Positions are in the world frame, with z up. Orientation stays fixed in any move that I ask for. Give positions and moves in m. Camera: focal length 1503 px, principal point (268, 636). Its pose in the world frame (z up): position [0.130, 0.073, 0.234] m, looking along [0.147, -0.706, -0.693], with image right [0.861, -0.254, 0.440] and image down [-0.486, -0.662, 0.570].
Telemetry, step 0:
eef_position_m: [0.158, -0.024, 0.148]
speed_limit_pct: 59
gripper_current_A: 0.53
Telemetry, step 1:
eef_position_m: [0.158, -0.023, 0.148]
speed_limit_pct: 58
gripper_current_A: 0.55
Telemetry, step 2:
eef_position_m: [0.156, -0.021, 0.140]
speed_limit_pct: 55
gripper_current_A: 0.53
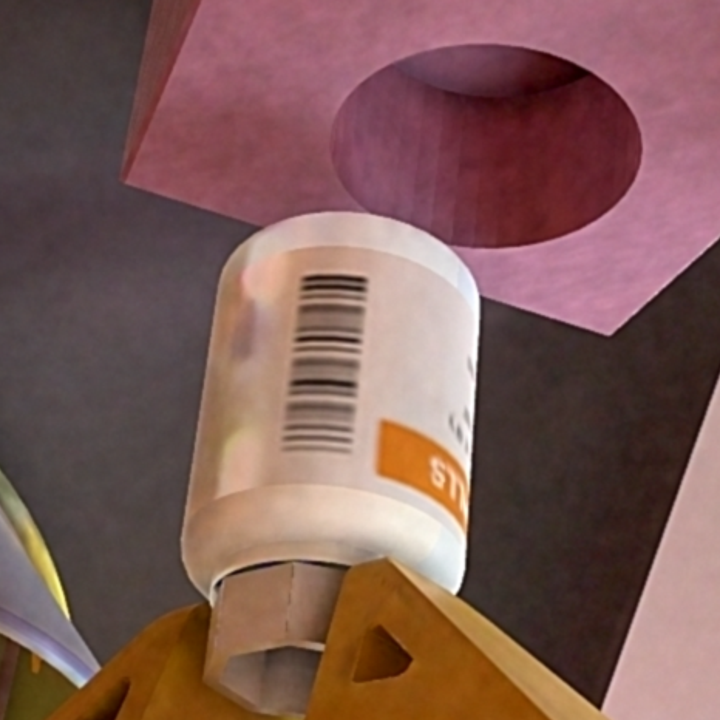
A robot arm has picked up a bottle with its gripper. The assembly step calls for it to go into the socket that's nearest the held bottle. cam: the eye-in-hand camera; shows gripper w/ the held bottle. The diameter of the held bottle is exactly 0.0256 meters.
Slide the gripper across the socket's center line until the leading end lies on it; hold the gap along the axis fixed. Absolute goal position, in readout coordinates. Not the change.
[0.165, -0.022, 0.148]
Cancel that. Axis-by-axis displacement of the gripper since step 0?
[-0.002, 0.003, -0.008]
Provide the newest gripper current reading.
0.53 A
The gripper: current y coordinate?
-0.021
